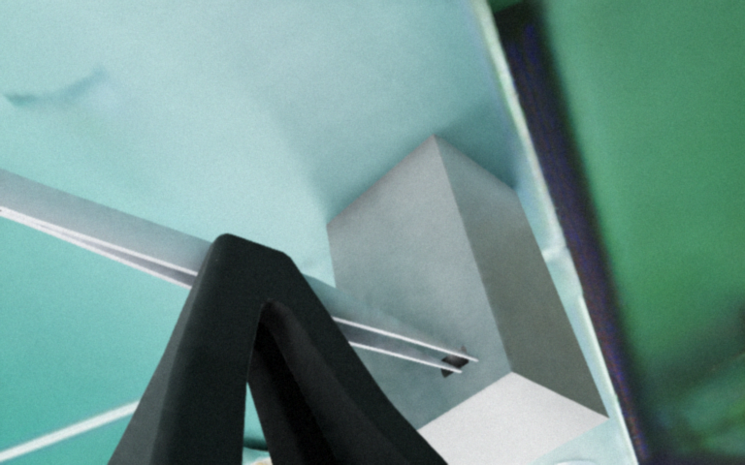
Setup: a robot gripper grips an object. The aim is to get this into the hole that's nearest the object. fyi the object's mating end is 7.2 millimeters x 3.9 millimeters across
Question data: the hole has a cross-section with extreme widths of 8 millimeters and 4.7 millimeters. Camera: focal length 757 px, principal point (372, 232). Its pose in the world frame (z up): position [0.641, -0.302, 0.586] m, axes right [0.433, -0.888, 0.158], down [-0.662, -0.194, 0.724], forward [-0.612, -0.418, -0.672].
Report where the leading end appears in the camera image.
(469, 365)
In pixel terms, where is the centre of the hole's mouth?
(454, 361)
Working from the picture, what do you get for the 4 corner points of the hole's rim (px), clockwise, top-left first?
(438, 361), (464, 344), (469, 361), (443, 379)
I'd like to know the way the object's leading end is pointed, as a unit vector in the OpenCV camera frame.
[0.74, 0.35, 0.57]
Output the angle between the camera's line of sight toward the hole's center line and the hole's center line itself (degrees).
44 degrees
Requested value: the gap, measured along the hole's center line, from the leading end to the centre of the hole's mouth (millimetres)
2.9 mm
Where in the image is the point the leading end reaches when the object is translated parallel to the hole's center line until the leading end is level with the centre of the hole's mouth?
(477, 369)
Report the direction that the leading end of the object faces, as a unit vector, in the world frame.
[-0.26, -0.97, -0.01]
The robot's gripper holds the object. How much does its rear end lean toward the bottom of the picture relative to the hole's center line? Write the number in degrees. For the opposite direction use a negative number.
3
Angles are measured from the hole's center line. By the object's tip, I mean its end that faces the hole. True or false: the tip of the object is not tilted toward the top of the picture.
False
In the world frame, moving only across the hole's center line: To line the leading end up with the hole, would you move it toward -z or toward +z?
-z
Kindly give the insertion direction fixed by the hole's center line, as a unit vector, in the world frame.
[-0.32, -0.95, 0.00]
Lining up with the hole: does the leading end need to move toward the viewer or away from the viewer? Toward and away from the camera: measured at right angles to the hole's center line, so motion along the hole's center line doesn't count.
away
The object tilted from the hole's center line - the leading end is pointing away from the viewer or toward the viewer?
toward
